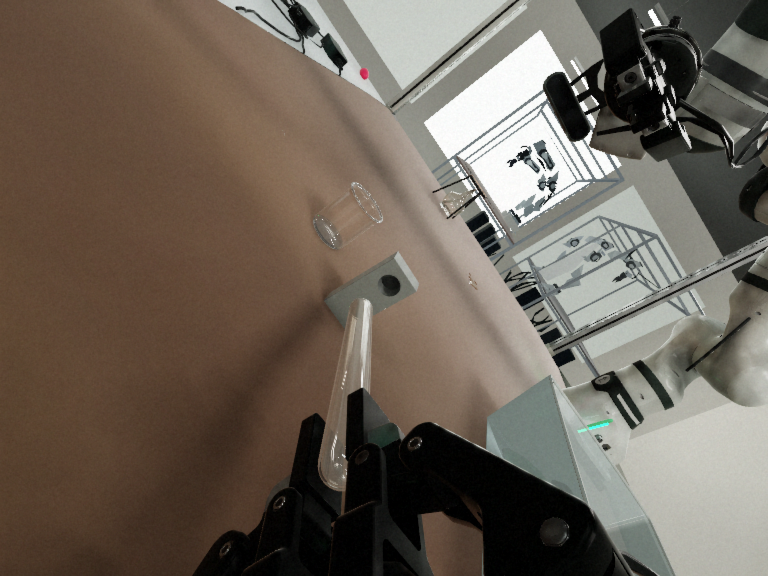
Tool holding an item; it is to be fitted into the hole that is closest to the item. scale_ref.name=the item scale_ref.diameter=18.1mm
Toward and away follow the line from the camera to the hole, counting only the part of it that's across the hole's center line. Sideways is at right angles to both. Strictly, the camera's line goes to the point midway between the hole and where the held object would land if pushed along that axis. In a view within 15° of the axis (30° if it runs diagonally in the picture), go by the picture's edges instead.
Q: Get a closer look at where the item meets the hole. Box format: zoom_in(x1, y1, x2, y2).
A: zoom_in(300, 250, 430, 380)
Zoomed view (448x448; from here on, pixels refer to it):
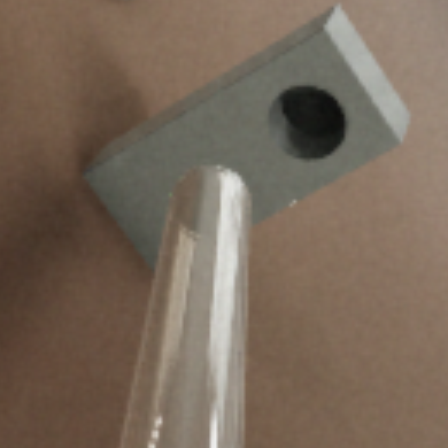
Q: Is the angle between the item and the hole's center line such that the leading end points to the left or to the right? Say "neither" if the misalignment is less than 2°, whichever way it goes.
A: Left
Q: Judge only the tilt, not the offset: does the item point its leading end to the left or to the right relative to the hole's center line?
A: Left
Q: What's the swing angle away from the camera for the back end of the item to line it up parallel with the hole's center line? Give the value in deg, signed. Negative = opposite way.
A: +10
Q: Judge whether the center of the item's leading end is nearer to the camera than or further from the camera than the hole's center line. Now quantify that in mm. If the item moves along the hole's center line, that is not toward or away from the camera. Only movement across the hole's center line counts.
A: Further, 14.7 mm
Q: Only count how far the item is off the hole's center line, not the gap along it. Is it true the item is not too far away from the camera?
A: No
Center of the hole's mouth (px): x=306, y=123
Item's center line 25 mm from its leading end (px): x=205, y=242
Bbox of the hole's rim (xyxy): [267, 85, 346, 160]
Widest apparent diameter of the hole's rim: 80 px
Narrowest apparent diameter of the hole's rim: 73 px
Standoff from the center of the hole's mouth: 32.2 mm
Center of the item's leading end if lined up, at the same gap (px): x=281, y=174
